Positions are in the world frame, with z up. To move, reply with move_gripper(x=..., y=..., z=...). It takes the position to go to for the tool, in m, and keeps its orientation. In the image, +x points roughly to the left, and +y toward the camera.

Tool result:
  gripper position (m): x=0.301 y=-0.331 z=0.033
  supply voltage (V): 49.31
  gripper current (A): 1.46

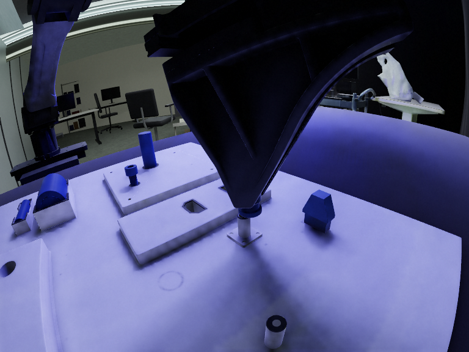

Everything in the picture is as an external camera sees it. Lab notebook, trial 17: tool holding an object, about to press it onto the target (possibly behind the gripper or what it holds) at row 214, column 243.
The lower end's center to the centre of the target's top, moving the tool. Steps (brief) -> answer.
Now at x=0.301 y=-0.331 z=0.033
Move by x=0.004 y=0.001 z=-0.002
x: 0.301 + 0.004 = 0.305
y: -0.331 + 0.001 = -0.330
z: 0.033 - 0.002 = 0.031
Final answer: move_gripper(x=0.305, y=-0.330, z=0.031)
